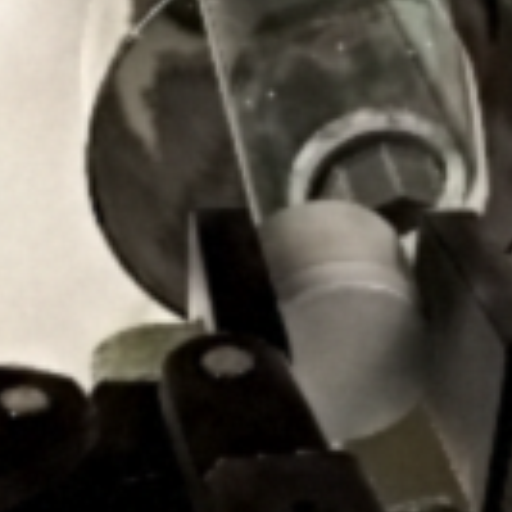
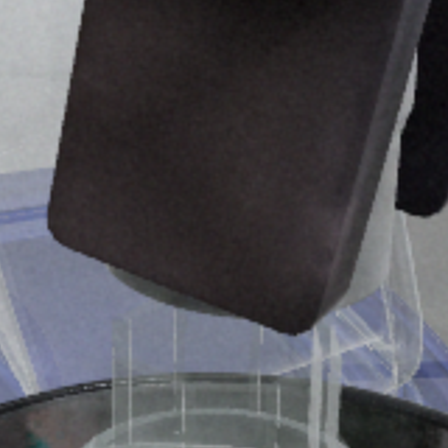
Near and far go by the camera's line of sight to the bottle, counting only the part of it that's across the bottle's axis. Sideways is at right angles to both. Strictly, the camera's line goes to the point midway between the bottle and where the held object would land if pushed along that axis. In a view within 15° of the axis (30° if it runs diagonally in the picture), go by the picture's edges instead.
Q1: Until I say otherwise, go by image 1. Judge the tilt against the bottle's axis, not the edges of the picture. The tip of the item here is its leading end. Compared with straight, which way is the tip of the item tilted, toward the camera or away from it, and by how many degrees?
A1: Away from the camera, 2°
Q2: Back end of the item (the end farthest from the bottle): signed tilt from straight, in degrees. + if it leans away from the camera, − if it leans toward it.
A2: -2°
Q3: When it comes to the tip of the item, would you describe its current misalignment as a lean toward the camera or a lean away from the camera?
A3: Away
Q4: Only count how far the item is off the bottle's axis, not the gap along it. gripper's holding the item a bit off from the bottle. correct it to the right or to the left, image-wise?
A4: to the right
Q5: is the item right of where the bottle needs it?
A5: no
